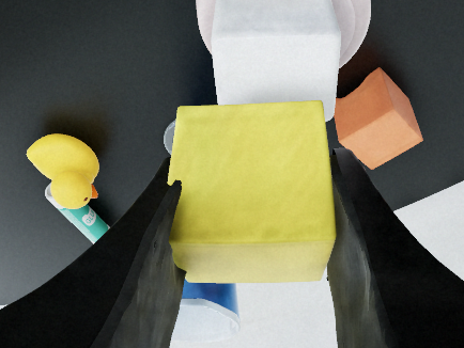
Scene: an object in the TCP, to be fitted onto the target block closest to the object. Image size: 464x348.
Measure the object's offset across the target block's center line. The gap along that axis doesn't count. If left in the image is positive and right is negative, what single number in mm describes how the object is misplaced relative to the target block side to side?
+6.7 mm

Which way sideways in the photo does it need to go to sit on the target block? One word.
right

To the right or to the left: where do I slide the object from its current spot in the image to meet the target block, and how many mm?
To the right, 6.7 mm

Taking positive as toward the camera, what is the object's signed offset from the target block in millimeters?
-7.6 mm

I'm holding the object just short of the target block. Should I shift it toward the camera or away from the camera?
I should shift it toward the camera.

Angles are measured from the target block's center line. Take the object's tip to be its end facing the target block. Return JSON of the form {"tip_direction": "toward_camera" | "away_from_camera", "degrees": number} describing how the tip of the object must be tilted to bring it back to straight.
{"tip_direction": "away_from_camera", "degrees": 11.2}

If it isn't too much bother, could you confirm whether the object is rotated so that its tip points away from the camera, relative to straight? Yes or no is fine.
No

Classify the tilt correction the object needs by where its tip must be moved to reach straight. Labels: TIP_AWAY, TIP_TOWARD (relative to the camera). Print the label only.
TIP_AWAY
